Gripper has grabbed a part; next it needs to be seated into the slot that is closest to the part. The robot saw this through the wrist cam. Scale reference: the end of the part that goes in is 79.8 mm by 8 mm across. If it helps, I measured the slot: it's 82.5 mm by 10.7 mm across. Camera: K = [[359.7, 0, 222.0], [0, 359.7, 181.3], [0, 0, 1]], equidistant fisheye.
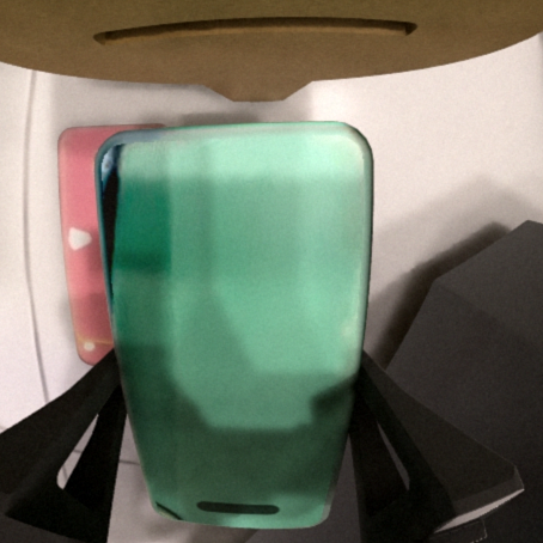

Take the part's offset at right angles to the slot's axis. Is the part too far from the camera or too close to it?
Too far from the camera, by 14.0 mm.
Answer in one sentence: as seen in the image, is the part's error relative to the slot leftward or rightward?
Its error is leftward.
